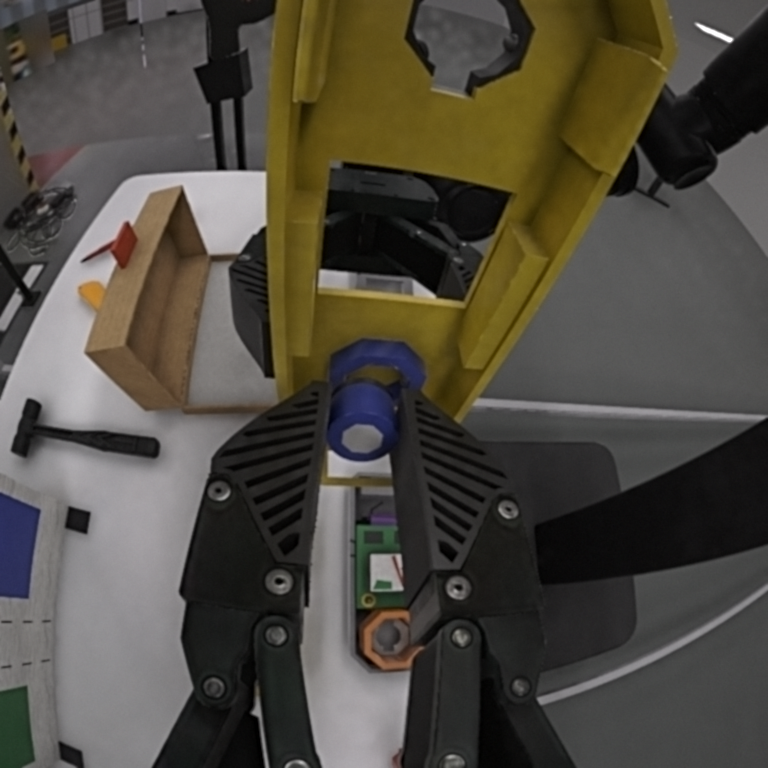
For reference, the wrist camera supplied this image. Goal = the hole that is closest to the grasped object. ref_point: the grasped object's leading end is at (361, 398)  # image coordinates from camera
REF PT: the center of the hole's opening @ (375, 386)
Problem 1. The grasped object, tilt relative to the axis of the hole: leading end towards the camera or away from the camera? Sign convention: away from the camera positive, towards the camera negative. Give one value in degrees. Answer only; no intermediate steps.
19
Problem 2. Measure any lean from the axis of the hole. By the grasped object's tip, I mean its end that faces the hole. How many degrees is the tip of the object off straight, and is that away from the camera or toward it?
19°, away from the camera
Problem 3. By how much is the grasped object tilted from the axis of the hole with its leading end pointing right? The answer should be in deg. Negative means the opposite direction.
0
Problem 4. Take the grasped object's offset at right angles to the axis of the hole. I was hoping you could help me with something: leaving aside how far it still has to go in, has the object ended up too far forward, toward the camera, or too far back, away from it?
forward
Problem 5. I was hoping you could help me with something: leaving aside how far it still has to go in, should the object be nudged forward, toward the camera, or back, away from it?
back
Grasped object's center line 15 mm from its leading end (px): (362, 429)
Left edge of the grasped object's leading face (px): (331, 400)
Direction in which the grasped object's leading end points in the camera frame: [-0.05, -0.60, 0.80]
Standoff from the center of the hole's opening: 10.3 mm
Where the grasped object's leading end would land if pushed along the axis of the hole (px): (360, 374)
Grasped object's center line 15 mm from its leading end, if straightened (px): (362, 438)
